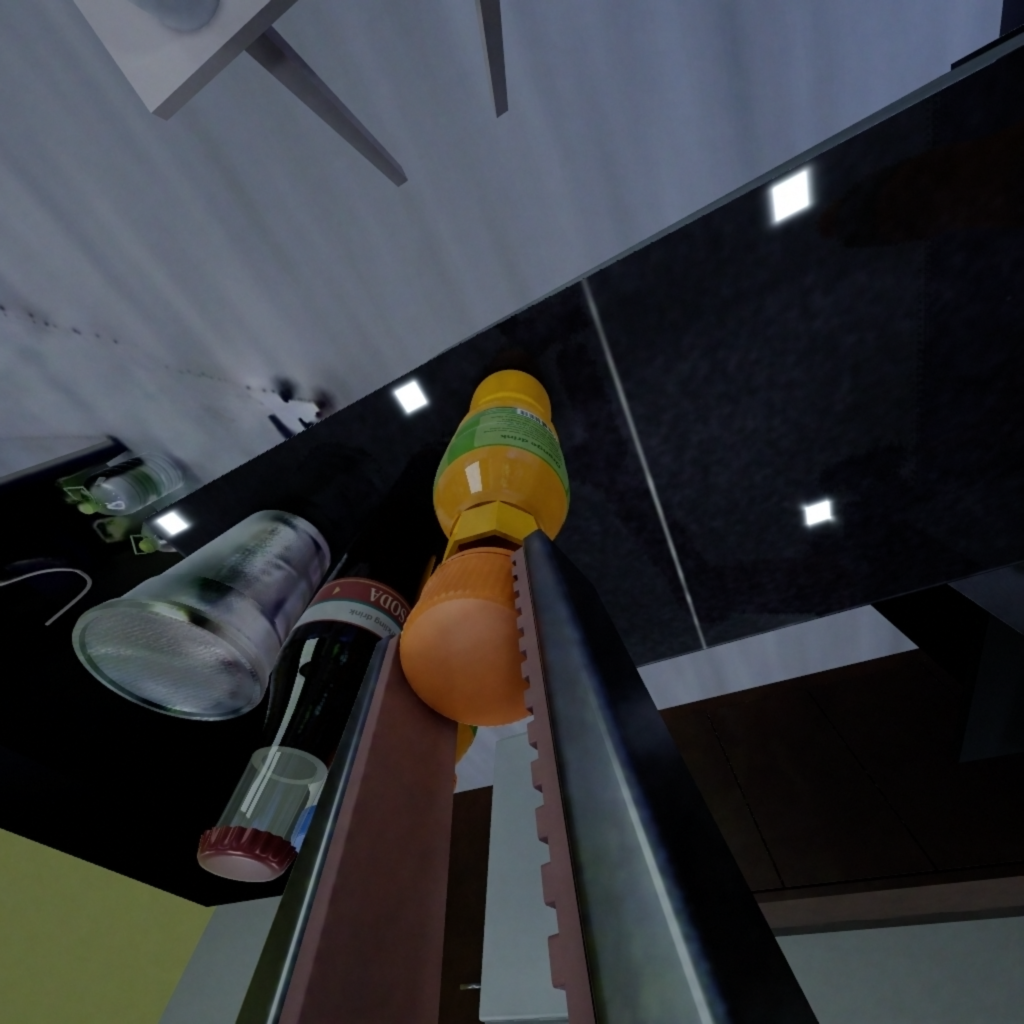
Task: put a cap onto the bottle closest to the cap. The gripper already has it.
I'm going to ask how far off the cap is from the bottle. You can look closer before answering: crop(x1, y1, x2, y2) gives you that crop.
crop(330, 430, 610, 710)
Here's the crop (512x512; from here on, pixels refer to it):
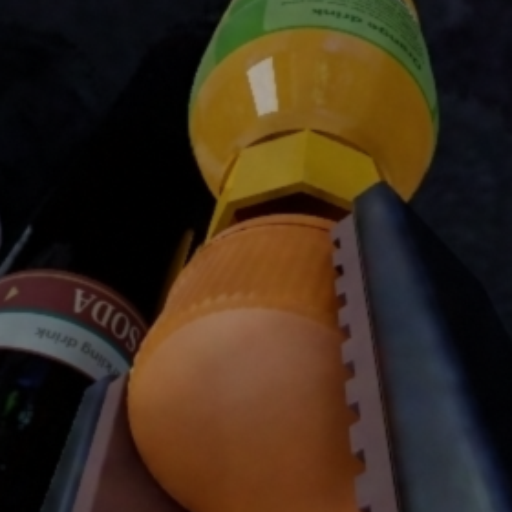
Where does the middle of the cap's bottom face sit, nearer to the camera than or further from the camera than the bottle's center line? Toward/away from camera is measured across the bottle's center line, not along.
Further
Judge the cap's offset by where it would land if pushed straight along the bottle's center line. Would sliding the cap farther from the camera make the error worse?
Yes
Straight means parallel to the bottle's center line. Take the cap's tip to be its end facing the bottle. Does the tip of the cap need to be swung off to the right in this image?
No.
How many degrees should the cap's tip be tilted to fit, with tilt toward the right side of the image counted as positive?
-7°
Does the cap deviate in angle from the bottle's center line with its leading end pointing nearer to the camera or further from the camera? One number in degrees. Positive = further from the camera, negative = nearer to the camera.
+13
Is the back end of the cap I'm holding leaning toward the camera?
Yes.
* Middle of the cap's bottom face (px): [297, 334]
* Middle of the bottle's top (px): [298, 263]
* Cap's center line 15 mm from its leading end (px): [271, 414]
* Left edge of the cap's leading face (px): [172, 313]
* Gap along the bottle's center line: 11.3 mm
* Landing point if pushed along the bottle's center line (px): [303, 274]
